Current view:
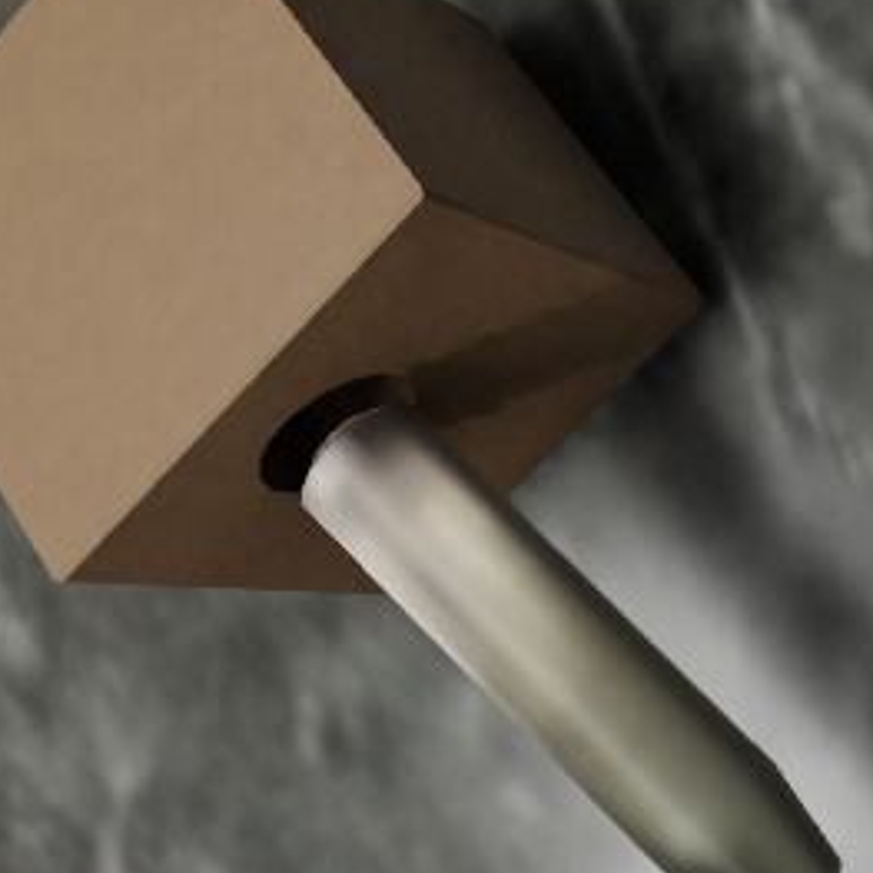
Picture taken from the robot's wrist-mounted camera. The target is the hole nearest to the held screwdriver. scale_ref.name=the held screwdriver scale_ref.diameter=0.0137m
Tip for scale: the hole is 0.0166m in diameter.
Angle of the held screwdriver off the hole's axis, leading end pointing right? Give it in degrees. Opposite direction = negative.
-10
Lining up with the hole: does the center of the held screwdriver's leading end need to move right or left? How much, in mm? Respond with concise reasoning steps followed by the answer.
Leading end at [344, 443], hole at [338, 434]
Gap along the axis ≈ 1.2 mm
Pushed straight in, it lands at [338, 434]
Its miss has a component of 0.4 px right
Scale that way ≈ 10.67 px/mm
Offset = 0.4 / 10.67 = 0.0 mm
=> 0.0 mm
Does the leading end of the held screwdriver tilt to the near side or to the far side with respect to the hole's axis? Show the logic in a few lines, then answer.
If it were straight, the held screwdriver would be seen about 63° from end-on
It's seen about 68° from end-on
Its tail end leans 68 - 63 = 5° to the far side, so its leading end points to the near side
=> Near side
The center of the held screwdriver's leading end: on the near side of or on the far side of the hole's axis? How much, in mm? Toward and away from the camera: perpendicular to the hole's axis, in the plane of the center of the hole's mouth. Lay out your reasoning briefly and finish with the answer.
Leading end at [344, 443], hole at [338, 434]
Gap along the axis ≈ 1.2 mm
Pushed straight in, it lands at [338, 434]
Its miss has a component of 0.0 px to the far side
Scale that way ≈ 4.88 px/mm
Offset = 0.0 / 4.88 = 0.0 mm
=> 0.0 mm
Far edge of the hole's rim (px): [360, 466]
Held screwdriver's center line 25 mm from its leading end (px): [526, 624]
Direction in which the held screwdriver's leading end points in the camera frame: [-0.71, -0.68, 0.21]
